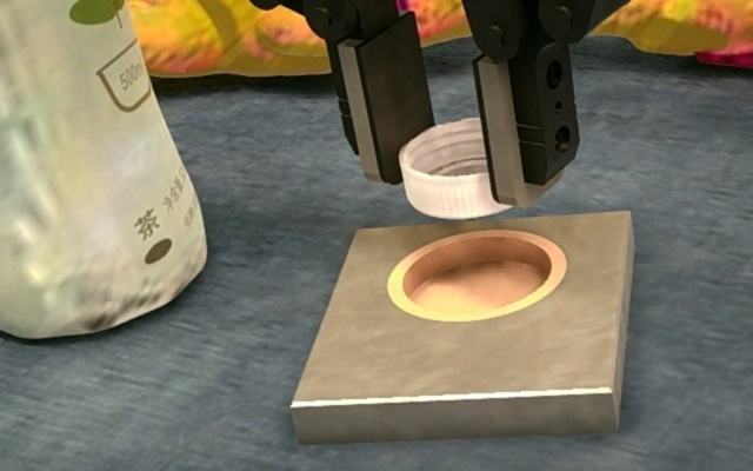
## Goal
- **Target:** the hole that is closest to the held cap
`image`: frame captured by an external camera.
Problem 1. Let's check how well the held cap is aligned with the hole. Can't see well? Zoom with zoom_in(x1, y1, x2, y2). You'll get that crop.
zoom_in(370, 120, 620, 370)
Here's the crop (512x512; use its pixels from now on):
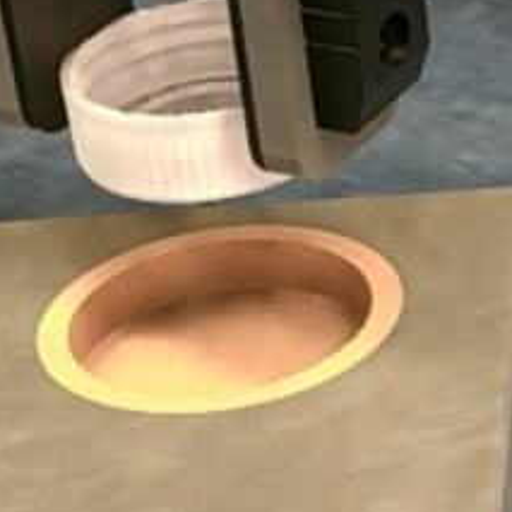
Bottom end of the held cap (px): [212, 142]
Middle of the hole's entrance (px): [218, 315]
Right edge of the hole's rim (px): [371, 290]
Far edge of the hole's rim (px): [207, 243]
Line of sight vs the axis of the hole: 61 degrees
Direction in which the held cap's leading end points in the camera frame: [0.16, 0.87, 0.46]
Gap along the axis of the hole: 18.1 mm
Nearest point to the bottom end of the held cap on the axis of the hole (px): [196, 179]
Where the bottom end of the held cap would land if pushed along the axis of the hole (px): [233, 276]
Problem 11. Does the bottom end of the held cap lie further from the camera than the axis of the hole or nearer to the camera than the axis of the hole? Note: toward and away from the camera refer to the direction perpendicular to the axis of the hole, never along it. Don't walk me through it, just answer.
Further
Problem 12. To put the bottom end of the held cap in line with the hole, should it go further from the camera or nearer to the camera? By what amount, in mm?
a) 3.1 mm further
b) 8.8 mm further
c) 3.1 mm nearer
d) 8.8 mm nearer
d
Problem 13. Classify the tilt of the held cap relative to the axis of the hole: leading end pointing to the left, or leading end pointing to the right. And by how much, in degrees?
0 degrees
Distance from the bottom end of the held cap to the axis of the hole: 9.1 mm
